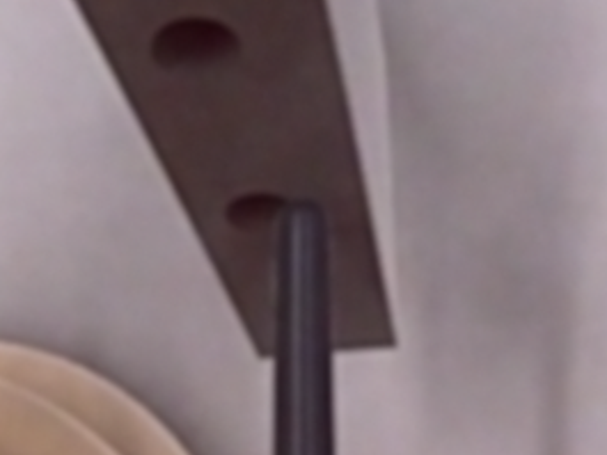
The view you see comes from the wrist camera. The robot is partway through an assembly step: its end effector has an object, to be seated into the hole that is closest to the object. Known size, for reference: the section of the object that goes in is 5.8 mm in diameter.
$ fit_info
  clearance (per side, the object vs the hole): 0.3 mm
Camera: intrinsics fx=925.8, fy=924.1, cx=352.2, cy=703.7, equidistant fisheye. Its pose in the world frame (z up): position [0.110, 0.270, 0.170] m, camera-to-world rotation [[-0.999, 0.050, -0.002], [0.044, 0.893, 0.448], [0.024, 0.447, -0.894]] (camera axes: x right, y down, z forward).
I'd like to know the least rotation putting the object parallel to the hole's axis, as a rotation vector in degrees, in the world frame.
[25, -1, 0]

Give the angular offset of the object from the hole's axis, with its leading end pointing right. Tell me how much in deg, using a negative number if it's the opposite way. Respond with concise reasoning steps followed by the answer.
Leading end at (302, 199)
10 mm back along its center line: (303, 317)
If it were straight, that would be at (302, 300)
The difference has a component of 2.6 px right
At about 12.75 px/mm, that's 2.6 / 12.75 = 0.2 mm
Its tail end leans asin(0.2 / 10) = 1° that way, so its leading end points left
Final answer: -1

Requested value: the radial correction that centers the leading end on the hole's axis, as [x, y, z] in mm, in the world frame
[4.0, 3.3, -5.3]

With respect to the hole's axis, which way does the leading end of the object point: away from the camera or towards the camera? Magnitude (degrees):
Towards, 25°

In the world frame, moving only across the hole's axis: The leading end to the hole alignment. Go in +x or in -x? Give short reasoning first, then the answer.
Move right ≈ -3.5 mm, along [-1.00, 0.07, -0.05]
Move away from the camera ≈ 6.5 mm, along [0.08, 0.54, -0.84]
x: -3.5 × -1.0 + 6.5 × 0.08 = 4.0 mm
Final answer: +x

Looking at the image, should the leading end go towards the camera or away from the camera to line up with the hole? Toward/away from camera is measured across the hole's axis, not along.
Away

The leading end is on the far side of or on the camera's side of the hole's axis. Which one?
Camera's side

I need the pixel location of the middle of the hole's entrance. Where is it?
(260, 214)

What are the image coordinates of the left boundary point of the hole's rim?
(224, 214)

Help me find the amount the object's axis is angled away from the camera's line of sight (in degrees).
77°

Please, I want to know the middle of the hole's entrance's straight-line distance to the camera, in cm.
8.6 cm

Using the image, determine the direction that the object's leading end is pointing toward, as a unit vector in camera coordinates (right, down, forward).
[0.00, -0.95, -0.32]

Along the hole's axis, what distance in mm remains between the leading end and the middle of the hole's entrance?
3.4 mm

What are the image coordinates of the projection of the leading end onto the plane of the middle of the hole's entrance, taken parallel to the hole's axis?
(302, 169)
